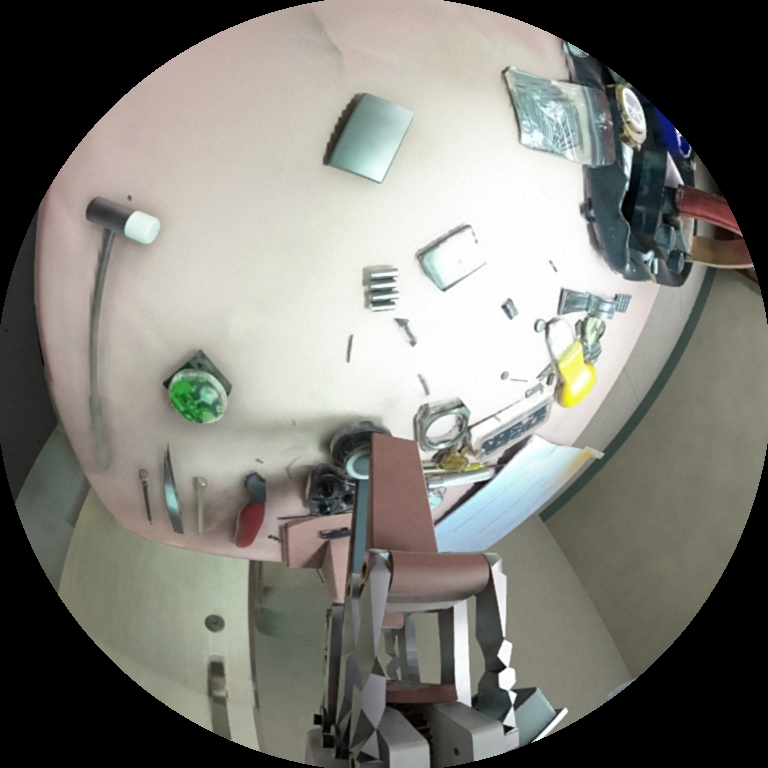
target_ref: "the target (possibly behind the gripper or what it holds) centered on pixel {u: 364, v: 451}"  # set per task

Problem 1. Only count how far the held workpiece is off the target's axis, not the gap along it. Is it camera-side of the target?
Yes.
